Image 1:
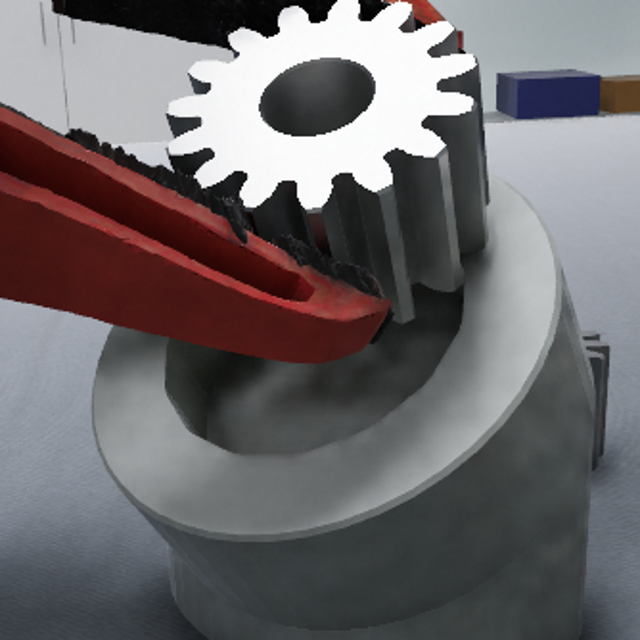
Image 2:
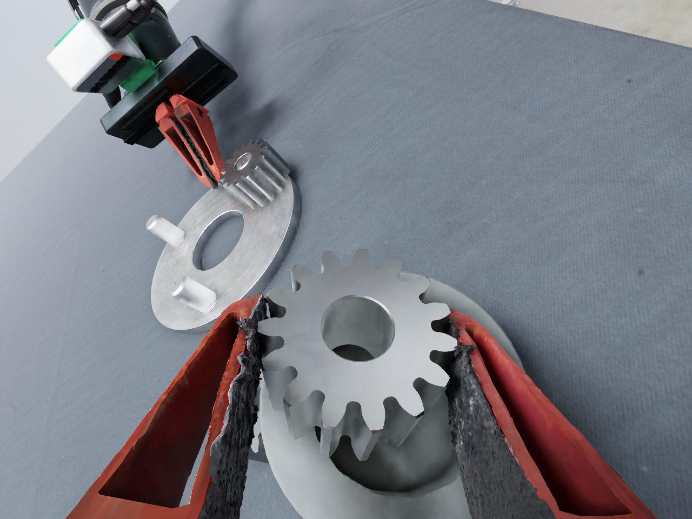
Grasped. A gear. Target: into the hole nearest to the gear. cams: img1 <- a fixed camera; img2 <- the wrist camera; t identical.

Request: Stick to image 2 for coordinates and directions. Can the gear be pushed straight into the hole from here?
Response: No. Tilt the gear's rear end 11° toward the bottom of the picture, pivoting on its leading end. Move the gear 13.4 mm to the right and 4.9 mm toward the bottom of the picture. Then guide it straight in.
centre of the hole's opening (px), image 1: (307, 322)
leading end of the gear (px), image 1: (346, 228)
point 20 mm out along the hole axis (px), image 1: (255, 228)
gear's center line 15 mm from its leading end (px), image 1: (329, 154)
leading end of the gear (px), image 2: (349, 371)
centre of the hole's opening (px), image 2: (398, 394)
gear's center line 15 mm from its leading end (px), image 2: (354, 347)
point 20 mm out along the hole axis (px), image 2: (413, 382)
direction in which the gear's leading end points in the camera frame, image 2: [-0.06, 0.60, 0.80]
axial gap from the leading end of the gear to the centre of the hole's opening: 5.5 mm
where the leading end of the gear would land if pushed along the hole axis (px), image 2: (348, 375)
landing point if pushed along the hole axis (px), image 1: (358, 254)
